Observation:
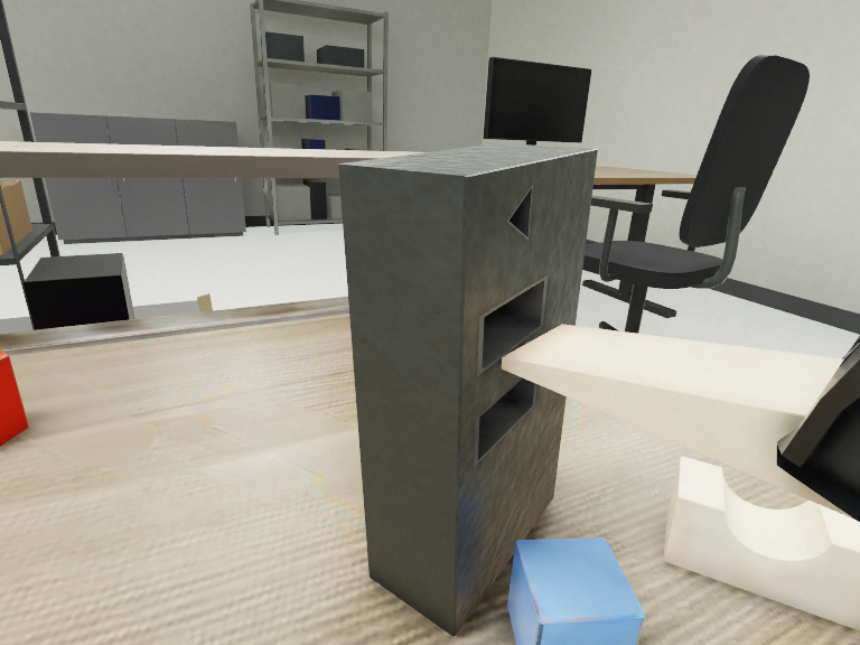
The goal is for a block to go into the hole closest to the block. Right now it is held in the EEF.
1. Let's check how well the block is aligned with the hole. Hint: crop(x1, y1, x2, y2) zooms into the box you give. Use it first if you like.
crop(320, 130, 800, 610)
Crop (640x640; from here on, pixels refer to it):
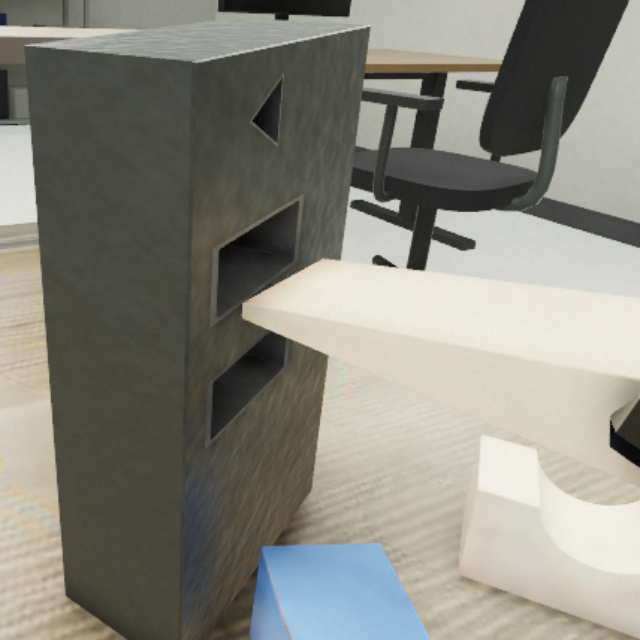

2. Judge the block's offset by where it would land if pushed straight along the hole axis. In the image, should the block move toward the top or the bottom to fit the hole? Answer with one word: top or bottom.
top

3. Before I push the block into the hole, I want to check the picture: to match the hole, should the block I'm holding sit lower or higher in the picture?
higher

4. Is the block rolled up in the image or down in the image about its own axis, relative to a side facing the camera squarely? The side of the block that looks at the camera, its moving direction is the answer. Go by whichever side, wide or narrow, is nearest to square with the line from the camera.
down

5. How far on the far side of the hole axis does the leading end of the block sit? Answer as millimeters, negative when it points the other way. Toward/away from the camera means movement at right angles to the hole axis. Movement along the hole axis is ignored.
3.4

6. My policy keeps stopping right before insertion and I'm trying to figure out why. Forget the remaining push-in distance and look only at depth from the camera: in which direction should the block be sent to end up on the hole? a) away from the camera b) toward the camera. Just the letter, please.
b

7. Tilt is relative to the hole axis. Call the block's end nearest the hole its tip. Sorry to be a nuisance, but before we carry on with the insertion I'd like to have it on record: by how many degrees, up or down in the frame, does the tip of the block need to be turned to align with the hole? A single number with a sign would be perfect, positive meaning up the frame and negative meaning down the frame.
+1.9°

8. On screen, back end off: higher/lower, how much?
Higher, 1.9°

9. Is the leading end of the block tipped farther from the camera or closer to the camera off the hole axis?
farther

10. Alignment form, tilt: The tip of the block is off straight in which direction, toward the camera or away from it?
The tip is off straight by 10.9° away from the camera.

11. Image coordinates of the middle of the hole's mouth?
[260, 255]

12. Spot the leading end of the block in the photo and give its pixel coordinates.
[282, 286]

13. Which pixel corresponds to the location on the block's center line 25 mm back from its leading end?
[398, 315]

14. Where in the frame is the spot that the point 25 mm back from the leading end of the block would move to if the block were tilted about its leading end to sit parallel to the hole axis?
[405, 321]

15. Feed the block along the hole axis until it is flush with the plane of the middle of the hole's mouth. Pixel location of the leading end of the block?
[260, 279]
